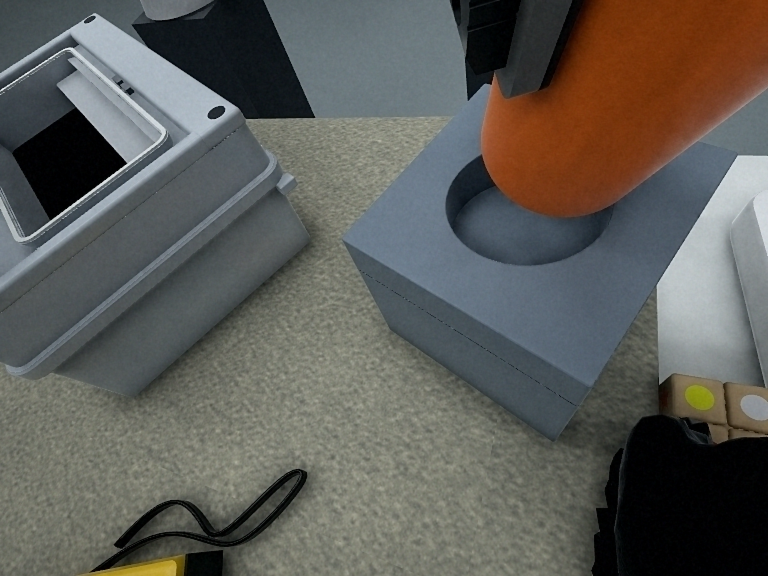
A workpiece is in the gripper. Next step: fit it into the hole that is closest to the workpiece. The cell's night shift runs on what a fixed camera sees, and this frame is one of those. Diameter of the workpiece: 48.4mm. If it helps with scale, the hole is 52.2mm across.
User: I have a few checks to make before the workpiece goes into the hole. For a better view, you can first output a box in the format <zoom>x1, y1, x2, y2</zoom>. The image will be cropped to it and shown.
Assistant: <zoom>338, 0, 768, 430</zoom>
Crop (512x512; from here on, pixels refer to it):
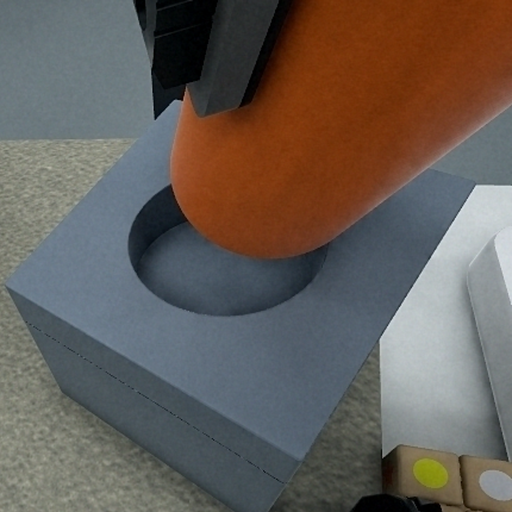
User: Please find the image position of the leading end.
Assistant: (267, 166)
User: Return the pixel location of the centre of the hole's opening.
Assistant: (223, 236)
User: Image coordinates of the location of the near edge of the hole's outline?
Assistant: (211, 315)
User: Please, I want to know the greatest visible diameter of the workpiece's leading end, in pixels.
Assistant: 201 px
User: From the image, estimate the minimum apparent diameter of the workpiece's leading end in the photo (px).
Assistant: 182 px
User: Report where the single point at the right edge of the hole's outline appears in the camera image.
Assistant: (329, 241)
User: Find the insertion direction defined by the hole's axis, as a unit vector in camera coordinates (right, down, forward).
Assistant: [0.23, 0.49, 0.84]
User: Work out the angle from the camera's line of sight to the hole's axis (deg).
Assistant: 41°
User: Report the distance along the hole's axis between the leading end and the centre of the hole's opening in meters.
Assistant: 0.017 m
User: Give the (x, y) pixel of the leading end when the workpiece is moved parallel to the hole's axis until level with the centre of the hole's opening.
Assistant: (259, 213)
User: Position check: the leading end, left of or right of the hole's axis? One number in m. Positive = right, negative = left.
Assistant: 0.009
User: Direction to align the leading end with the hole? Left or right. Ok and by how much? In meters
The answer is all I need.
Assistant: left, 0.009 m
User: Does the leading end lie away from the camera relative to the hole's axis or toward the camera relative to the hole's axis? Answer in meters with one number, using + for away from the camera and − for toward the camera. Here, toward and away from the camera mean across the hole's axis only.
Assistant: 0.009
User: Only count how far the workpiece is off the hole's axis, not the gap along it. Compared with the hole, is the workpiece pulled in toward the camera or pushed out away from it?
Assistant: Pushed out
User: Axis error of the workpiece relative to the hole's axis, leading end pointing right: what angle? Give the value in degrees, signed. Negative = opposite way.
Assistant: -11
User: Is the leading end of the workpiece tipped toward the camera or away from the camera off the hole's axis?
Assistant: away
